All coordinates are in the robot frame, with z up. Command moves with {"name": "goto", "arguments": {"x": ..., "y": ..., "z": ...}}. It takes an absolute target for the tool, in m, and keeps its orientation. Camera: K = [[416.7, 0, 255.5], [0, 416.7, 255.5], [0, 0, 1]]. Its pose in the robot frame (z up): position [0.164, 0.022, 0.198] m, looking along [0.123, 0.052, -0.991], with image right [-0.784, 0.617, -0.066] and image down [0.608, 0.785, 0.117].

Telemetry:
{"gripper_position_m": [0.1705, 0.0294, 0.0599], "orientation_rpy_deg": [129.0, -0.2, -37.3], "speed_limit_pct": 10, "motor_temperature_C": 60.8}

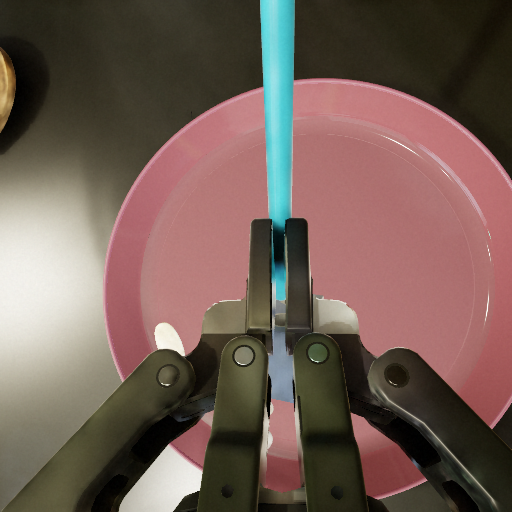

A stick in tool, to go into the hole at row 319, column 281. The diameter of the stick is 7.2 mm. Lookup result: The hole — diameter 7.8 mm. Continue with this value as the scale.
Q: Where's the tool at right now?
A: [0.1705, 0.0294, 0.0599]

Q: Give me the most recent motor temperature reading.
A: 60.8 C

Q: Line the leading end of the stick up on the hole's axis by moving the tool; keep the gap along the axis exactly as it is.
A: {"name": "goto", "arguments": {"x": 0.1717, "y": 0.0312, "z": 0.0660}}
